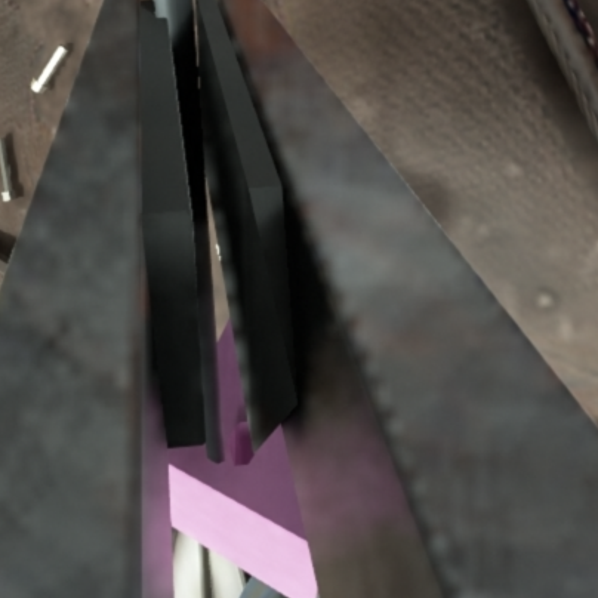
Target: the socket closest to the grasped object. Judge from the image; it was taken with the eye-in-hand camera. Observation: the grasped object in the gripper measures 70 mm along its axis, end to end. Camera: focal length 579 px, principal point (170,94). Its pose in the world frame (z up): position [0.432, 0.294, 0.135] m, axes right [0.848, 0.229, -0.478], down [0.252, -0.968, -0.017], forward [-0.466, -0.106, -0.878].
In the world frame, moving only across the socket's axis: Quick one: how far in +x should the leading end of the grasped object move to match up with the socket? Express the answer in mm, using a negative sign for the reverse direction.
1.3
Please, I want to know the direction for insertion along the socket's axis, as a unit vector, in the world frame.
[0.00, -0.82, -0.57]
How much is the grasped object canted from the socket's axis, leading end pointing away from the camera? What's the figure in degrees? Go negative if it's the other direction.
-25
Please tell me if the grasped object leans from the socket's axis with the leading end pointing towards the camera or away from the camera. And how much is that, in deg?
25° towards
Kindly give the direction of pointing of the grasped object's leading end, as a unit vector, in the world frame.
[0.25, -0.94, -0.23]
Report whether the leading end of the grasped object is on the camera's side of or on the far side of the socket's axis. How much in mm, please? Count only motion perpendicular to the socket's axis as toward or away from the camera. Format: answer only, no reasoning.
2.9 mm to the camera's side
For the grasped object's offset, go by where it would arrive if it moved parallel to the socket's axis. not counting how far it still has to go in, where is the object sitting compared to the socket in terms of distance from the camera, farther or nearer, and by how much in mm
nearer, 2.9 mm
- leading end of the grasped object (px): (220,462)
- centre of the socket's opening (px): (243,442)
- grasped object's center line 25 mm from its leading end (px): (200,282)
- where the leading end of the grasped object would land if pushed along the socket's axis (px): (220,466)
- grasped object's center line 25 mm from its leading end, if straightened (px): (212,356)
